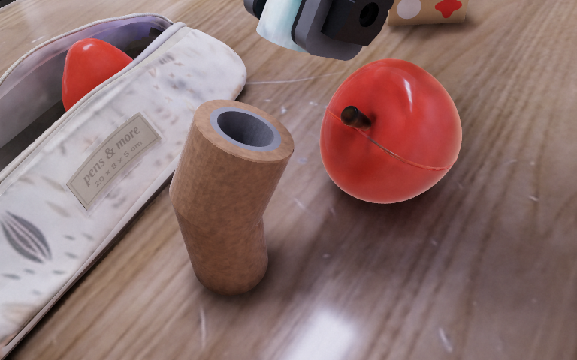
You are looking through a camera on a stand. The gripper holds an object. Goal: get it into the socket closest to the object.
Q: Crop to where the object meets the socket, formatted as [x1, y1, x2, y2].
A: [110, 0, 350, 240]
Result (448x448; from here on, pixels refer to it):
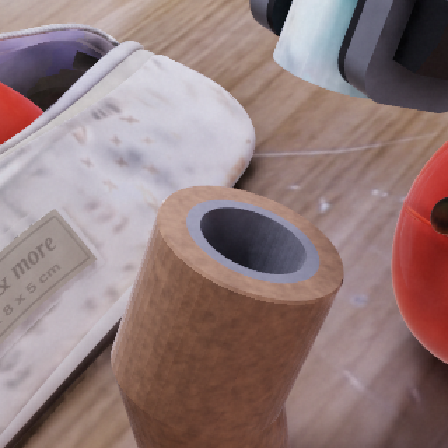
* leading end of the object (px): (329, 74)
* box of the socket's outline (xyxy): [199, 207, 306, 274]
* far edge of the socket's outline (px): (264, 215)
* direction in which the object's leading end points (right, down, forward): [-0.32, 0.83, 0.46]
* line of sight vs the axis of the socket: 60.8°
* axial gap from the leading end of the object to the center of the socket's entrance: 32.9 mm
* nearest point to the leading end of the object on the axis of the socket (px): (323, 69)
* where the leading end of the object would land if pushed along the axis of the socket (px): (259, 244)
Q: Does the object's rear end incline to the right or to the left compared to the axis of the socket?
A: left
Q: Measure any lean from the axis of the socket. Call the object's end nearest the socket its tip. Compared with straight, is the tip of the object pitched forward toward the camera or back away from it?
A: The tip is pitched forward toward the camera.
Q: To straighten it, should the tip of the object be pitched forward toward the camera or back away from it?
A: The tip should be pitched back away from the camera.
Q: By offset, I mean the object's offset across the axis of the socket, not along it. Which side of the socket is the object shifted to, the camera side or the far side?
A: The camera side, 0.9 mm.
